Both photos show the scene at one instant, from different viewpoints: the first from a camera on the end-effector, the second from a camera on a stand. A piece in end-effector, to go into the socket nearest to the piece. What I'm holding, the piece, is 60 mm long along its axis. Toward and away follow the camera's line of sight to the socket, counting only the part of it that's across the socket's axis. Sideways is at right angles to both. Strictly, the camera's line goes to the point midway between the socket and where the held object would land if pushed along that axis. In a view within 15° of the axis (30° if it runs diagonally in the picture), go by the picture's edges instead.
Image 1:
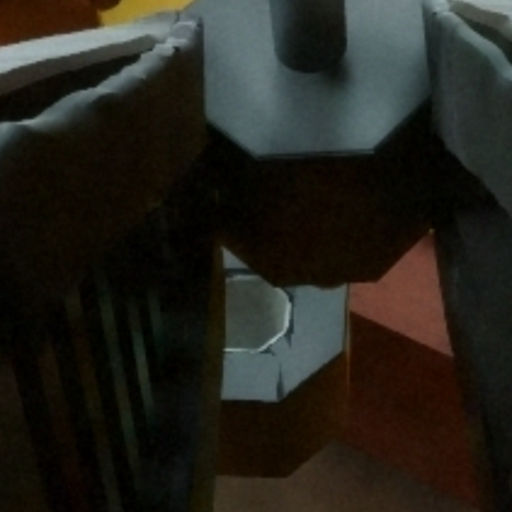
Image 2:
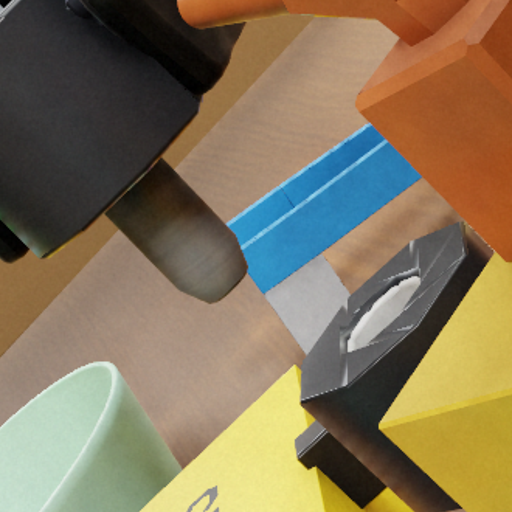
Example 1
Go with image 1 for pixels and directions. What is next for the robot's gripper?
Swing the piece's back end 4 degrees away from the camera, pivoting on its leading end. Move the piece 8 mm left and 3 mm away from the camera. Then push it straight in.
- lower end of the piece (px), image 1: (328, 267)
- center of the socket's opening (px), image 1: (245, 310)
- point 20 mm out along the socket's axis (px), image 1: (225, 180)
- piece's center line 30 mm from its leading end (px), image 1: (310, 44)
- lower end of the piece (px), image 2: (230, 287)
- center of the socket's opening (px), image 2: (379, 311)
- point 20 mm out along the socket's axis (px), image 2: (218, 150)
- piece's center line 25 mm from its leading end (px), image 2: (26, 75)
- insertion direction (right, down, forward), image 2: [0.69, 0.63, 0.35]
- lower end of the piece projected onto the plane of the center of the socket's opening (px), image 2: (310, 364)
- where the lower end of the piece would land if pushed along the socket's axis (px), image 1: (330, 328)

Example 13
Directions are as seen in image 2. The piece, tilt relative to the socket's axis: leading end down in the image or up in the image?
down

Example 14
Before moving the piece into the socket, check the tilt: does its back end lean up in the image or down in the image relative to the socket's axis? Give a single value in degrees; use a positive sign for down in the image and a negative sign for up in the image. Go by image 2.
-2
